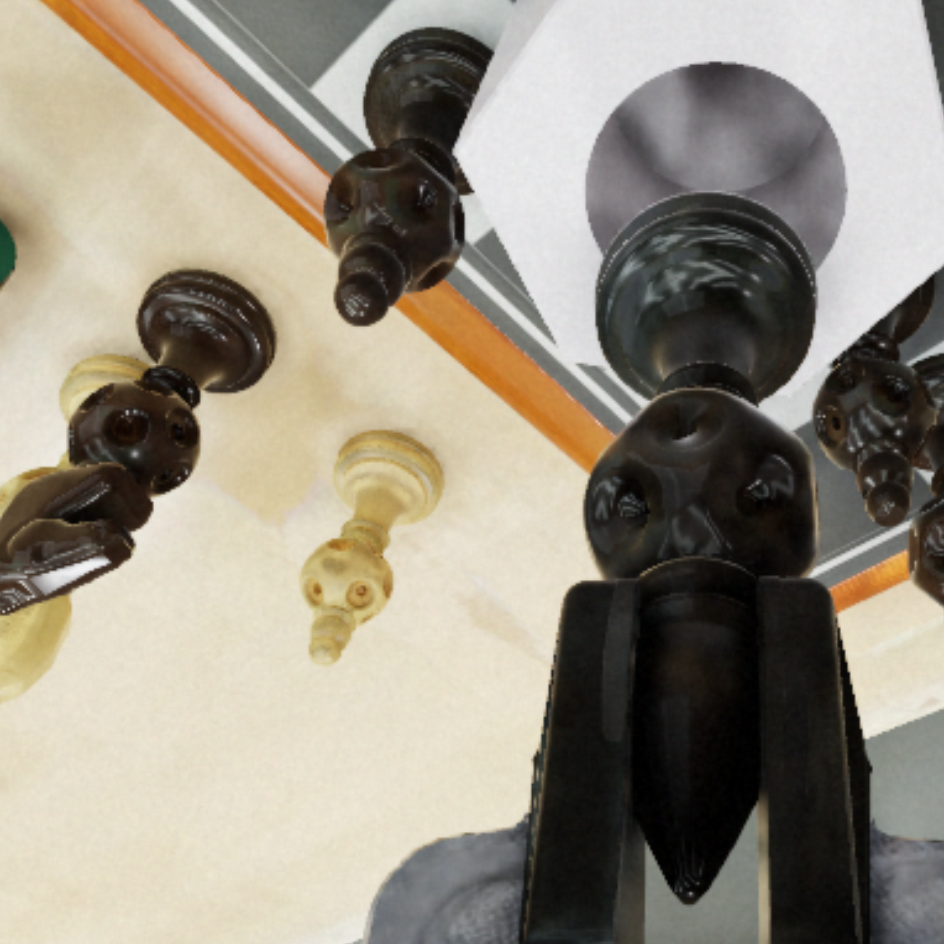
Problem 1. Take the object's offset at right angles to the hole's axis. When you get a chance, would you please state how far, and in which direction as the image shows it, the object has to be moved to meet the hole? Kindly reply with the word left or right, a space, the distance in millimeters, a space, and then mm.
right 0.6 mm

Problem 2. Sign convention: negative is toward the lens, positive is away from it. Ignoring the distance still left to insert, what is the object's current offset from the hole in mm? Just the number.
12.9

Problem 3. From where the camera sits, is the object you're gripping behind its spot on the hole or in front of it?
Behind

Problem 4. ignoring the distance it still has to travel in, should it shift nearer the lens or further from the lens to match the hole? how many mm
nearer the lens, 12.9 mm
